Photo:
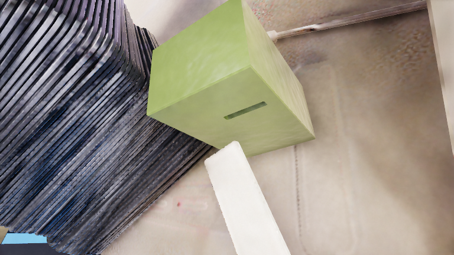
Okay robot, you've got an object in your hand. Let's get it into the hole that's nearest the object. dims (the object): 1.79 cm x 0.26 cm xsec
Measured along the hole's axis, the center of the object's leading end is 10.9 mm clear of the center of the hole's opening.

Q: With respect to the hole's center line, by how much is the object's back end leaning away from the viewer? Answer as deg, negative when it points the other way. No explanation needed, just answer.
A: -2
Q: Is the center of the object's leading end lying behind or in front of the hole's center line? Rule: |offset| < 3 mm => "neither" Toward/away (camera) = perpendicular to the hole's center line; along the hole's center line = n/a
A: behind
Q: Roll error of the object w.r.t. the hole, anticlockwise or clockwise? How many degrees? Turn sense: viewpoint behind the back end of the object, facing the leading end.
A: 0°
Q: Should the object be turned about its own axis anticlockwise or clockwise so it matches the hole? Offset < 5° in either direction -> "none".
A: none
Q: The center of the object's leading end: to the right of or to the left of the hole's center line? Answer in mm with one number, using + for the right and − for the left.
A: -11.3
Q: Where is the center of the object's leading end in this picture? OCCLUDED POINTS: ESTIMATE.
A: [220, 150]
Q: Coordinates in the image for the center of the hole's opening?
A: [244, 111]
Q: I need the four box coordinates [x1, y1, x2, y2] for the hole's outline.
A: [222, 101, 267, 120]
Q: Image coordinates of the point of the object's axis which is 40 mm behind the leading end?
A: [260, 249]
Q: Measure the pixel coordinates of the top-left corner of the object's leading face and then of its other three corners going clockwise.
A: [202, 160], [235, 139], [238, 140], [206, 161]
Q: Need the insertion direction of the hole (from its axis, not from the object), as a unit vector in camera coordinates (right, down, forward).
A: [-0.07, -0.89, 0.45]
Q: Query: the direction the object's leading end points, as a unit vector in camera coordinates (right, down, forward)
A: [-0.36, -0.80, 0.47]
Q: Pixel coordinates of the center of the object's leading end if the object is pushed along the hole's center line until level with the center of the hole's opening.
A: [218, 127]
